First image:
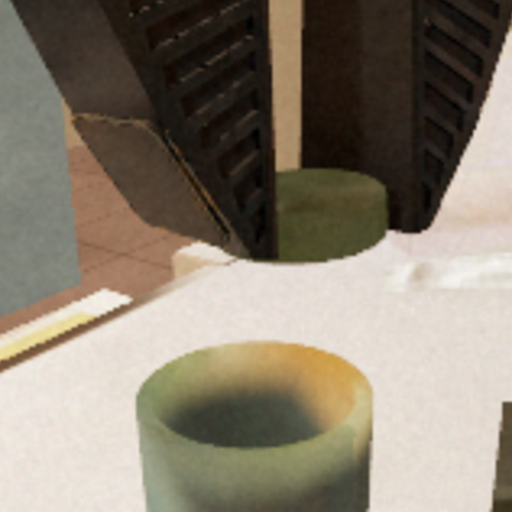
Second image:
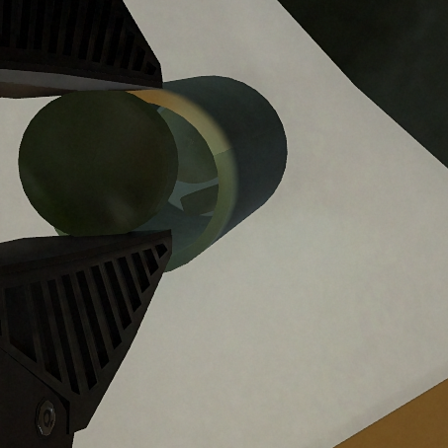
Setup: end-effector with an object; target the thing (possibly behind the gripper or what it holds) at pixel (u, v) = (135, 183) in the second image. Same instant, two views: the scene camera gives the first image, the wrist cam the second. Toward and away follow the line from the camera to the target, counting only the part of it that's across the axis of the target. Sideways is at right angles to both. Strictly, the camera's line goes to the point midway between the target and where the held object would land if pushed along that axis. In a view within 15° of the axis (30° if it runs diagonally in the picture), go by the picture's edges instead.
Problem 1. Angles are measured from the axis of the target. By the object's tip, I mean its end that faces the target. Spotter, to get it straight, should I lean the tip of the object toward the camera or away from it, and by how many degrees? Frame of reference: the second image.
Away from the camera, 2°
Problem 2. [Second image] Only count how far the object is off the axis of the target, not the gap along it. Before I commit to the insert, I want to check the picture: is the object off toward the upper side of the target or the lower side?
It's off toward the upper side in the picture.
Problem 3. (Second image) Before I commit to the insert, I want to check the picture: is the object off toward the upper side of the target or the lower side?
It's off toward the upper side in the picture.
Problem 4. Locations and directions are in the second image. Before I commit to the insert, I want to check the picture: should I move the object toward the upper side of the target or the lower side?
Move it toward the lower side in the picture.
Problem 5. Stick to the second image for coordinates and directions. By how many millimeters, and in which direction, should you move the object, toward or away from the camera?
5.3 mm away from the camera
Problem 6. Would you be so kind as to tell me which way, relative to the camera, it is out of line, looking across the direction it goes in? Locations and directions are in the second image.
Toward the camera
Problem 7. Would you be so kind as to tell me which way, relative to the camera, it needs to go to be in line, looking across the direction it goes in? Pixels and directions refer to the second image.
Away from the camera
